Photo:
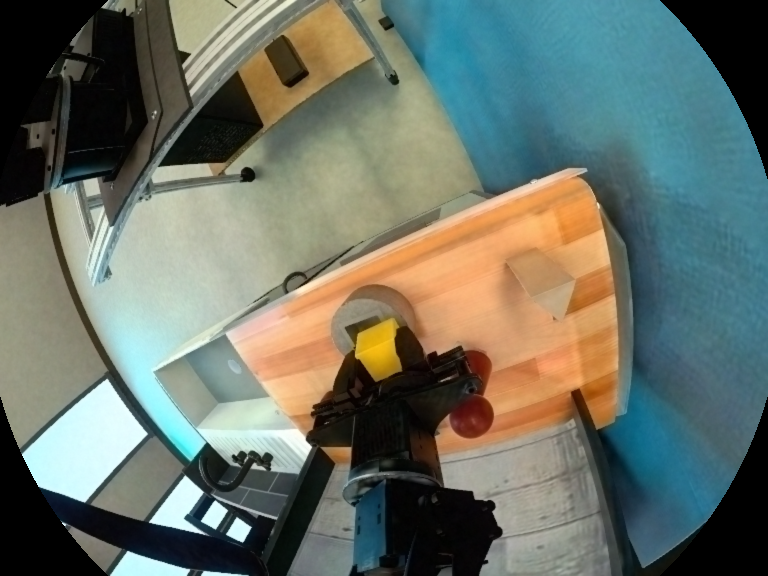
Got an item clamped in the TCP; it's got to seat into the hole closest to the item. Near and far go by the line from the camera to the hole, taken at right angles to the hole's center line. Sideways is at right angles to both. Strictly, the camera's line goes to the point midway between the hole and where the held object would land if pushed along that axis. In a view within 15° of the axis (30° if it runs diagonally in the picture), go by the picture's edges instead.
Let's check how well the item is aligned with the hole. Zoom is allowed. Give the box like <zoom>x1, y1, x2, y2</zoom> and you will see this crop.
<zoom>300, 260, 450, 410</zoom>
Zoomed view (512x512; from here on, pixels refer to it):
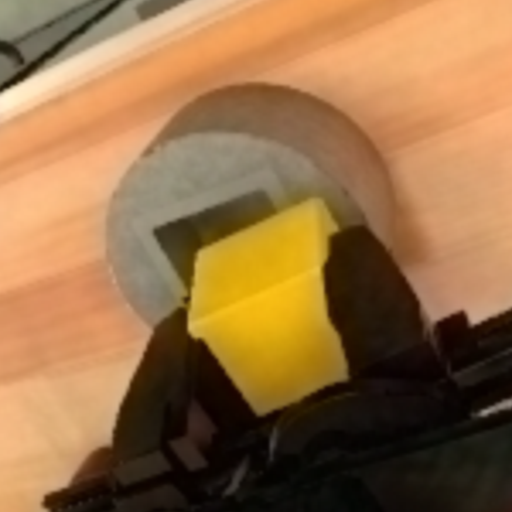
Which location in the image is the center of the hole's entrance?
[237, 264]
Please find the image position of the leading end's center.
[288, 274]
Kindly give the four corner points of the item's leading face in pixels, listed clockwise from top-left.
[195, 249], [319, 192], [378, 297], [260, 348]
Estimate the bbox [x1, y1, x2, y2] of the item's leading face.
[195, 192, 378, 348]
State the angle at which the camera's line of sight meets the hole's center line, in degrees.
36
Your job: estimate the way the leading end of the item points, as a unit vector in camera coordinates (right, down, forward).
[-0.01, -0.36, 0.93]
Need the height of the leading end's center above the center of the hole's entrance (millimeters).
5.0
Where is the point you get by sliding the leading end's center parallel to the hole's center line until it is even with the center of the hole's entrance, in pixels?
[293, 262]
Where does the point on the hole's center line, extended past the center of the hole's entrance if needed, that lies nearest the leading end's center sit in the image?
[231, 276]
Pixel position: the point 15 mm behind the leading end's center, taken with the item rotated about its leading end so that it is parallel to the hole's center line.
[272, 313]
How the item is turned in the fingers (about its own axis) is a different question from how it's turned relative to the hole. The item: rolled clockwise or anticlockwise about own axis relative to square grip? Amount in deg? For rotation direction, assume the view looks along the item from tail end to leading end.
0°
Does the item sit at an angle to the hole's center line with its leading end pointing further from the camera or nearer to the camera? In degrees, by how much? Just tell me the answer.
6° further
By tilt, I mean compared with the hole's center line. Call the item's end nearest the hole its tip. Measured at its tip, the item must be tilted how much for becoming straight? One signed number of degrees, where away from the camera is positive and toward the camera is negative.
-6°
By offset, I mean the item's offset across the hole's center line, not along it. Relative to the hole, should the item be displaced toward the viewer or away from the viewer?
Away from the viewer
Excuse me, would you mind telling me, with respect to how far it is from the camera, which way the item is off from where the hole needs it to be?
Too near the camera
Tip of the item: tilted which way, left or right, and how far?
12° to the left
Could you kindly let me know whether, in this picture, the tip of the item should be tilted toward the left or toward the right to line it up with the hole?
The tip should be tilted toward the right.
